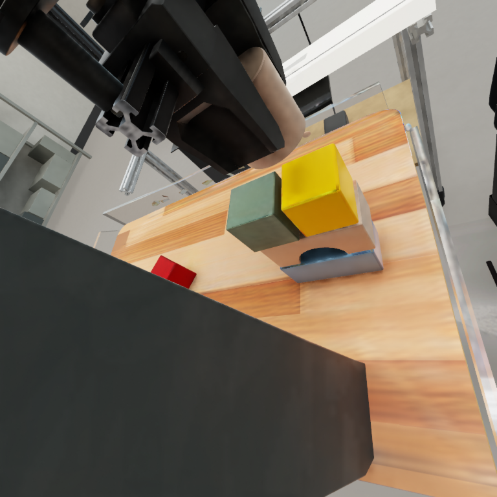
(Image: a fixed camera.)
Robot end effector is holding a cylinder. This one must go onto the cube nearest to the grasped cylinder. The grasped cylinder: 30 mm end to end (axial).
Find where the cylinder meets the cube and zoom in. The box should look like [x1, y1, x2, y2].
[240, 90, 390, 240]
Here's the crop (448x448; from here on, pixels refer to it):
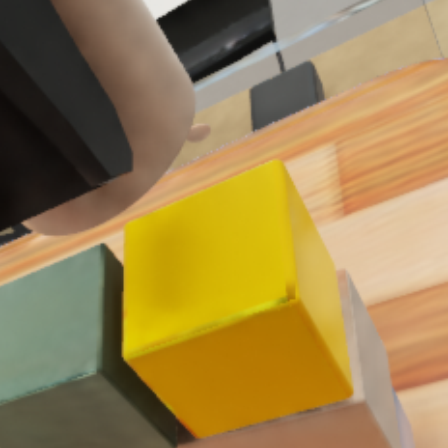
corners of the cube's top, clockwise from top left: (120, 222), (279, 152), (297, 298), (119, 359)
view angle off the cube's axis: 48°
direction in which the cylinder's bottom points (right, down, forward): [0.58, 0.42, 0.70]
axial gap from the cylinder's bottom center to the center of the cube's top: 25 mm
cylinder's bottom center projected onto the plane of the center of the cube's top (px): (180, 261)
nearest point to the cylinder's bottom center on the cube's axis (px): (122, 143)
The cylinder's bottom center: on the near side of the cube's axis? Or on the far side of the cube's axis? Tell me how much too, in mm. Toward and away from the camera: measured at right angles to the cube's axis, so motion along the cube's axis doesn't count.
2 mm to the far side
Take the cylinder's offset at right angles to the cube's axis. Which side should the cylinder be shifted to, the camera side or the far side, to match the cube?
The camera side, 2 mm.
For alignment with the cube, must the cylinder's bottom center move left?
no
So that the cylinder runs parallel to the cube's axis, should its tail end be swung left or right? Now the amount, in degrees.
1° right
